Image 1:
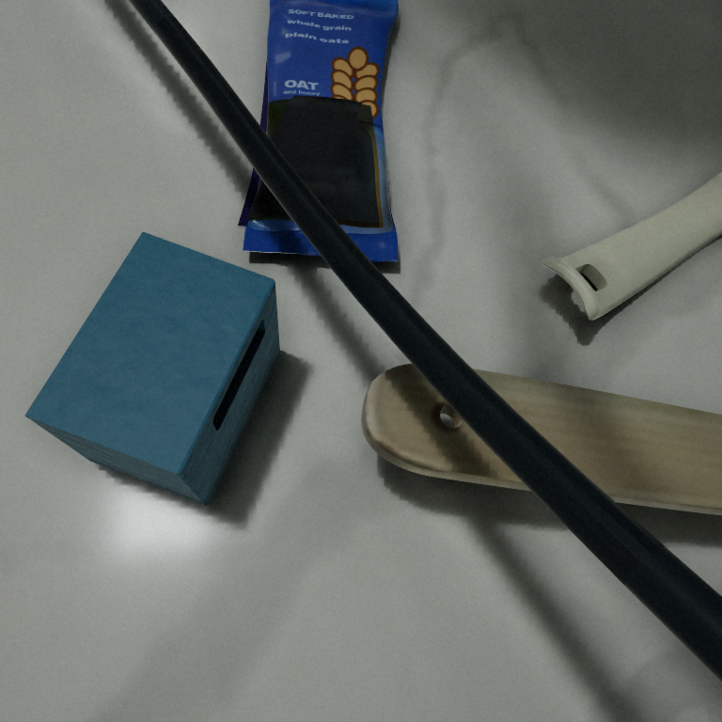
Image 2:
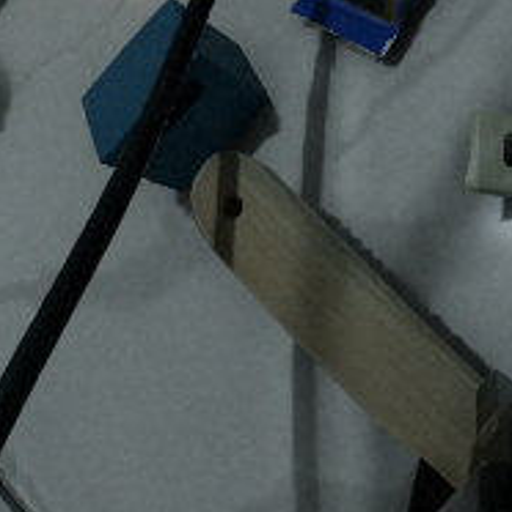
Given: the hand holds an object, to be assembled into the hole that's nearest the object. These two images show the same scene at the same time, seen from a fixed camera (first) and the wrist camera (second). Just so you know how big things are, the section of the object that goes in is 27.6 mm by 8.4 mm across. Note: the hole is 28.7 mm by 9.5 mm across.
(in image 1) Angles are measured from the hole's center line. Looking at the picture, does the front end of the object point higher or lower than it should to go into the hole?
lower

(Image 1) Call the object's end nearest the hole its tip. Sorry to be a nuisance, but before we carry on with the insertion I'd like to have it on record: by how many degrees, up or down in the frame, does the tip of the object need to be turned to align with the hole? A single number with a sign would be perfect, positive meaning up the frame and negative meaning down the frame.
+10°

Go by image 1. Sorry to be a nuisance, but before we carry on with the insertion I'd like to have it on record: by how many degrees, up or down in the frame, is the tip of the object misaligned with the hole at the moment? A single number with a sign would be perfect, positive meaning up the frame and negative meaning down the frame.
-10°

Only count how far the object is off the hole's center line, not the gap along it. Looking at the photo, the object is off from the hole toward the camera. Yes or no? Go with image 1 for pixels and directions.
No

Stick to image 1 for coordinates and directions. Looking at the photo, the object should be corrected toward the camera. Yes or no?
Yes

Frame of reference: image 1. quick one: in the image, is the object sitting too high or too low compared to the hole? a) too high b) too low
a

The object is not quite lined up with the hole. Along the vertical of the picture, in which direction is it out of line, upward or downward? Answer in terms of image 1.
Upward

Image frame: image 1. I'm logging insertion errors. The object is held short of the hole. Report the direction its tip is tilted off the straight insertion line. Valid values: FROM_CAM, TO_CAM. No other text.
TO_CAM

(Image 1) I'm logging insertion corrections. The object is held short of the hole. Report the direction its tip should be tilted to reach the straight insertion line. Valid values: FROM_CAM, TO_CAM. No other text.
FROM_CAM
